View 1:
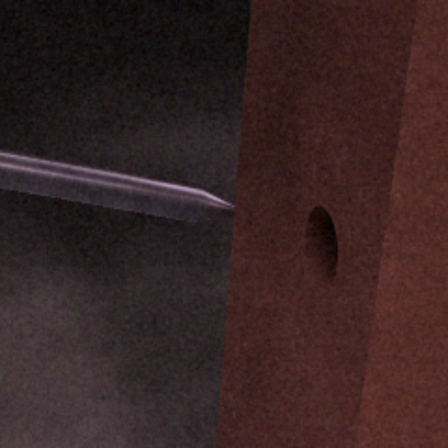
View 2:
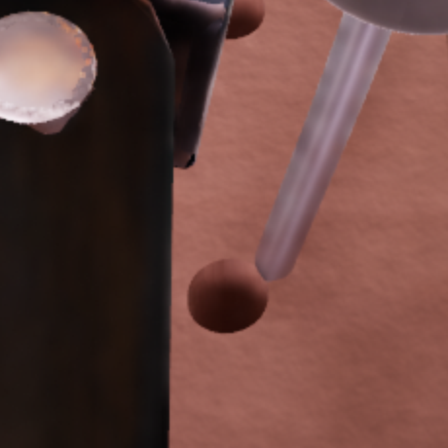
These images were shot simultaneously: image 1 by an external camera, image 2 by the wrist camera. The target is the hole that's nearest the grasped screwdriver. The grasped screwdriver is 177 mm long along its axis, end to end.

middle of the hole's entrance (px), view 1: (321, 247)
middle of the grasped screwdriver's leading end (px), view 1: (233, 209)
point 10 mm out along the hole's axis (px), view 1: (237, 257)
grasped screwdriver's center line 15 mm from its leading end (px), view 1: (106, 189)
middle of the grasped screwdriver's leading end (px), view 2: (268, 275)
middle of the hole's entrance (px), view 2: (227, 295)
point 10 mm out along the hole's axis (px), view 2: (222, 243)
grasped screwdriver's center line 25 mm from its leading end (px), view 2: (306, 177)
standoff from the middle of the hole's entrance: 9 mm
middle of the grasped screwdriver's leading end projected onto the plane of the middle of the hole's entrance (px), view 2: (271, 321)
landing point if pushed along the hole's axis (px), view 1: (308, 201)

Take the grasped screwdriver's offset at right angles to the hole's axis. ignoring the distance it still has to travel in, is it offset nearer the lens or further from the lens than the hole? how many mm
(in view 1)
further from the lens, 3 mm

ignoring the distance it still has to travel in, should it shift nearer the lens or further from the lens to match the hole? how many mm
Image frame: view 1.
nearer the lens, 3 mm

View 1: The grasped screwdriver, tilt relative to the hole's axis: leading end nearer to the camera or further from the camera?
nearer

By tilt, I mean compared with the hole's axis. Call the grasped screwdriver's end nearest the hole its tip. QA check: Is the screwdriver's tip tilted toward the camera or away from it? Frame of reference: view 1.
The tip is tilted 4.1° toward the camera.

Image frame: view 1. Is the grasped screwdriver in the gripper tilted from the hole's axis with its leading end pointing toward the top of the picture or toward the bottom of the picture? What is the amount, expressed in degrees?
15.6° down

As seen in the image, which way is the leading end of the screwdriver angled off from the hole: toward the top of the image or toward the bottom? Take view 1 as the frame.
bottom

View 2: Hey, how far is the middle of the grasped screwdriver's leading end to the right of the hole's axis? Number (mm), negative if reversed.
5

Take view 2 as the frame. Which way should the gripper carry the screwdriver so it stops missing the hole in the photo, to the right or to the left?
It should carry it to the left.
